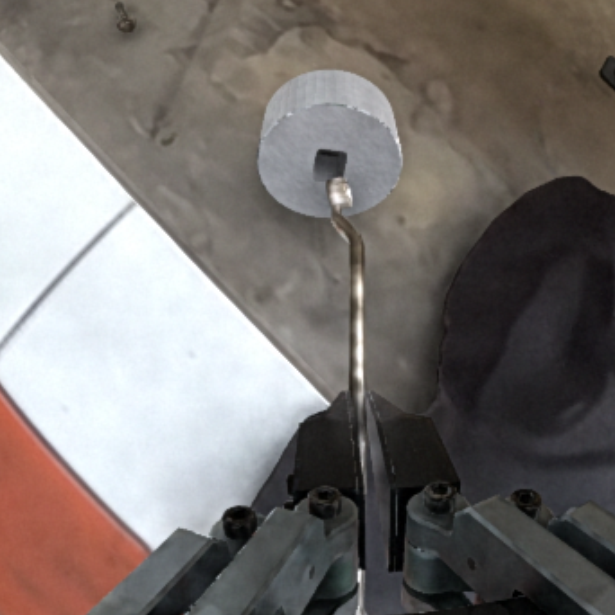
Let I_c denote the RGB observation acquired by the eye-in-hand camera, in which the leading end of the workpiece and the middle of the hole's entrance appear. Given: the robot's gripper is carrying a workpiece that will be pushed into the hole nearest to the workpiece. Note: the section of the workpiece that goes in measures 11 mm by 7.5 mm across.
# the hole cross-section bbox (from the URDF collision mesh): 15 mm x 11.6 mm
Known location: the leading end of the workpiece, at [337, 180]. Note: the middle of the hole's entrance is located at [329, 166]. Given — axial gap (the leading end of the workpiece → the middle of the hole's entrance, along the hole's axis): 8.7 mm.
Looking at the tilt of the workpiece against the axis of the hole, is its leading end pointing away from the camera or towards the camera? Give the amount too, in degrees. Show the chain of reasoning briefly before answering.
If it were straight, the workpiece would be seen about 38° from end-on
It's seen about 54° from end-on
Its tail end leans 54 - 38 = 16° away from the camera, so its leading end points towards the camera
Final answer: towards, 16°
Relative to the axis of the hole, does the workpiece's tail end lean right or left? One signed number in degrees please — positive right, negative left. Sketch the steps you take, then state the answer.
Leading end at [337, 180]
50 mm back along its center line: [340, 314]
If it were straight, that would be at [340, 292]
The difference has a component of 0.0 px left
At about 3.41 px/mm, that's 0.0 / 3.41 = 0.0 mm
Its tail end leans asin(0.0 / 50) = 0° that way
Final answer: 0
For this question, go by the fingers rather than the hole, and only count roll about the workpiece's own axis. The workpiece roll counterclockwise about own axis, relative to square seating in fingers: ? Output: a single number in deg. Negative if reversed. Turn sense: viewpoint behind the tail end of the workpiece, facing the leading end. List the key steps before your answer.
Across its leading end, its midline runs from [328, 182] to [347, 179]
Square in the fingers, that would run from [328, 180] to [347, 180]
So it's rolled about 13° counterclockwise
Final answer: 13
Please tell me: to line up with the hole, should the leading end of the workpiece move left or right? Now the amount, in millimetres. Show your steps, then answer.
Leading end at [337, 180], hole at [329, 166]
Gap along the axis ≈ 8.7 mm
Pushed straight in, it lands at [337, 166]
Its miss has a component of 8.1 px right
Scale that way ≈ 2.76 px/mm
Offset = 8.1 / 2.76 = 2.9 mm
Final answer: left, 2.9 mm
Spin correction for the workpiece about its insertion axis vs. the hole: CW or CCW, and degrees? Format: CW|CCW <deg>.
CW 23
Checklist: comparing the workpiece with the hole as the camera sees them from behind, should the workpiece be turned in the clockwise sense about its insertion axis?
Yes
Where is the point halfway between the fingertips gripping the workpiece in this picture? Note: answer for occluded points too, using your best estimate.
[356, 397]
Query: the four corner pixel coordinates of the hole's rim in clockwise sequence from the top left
[316, 148], [348, 152], [341, 184], [311, 180]
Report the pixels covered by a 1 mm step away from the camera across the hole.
2.2
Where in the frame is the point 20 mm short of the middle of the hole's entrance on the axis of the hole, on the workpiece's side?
[329, 202]
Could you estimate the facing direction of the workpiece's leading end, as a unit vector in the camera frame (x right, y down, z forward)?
[0.01, -0.97, 0.25]
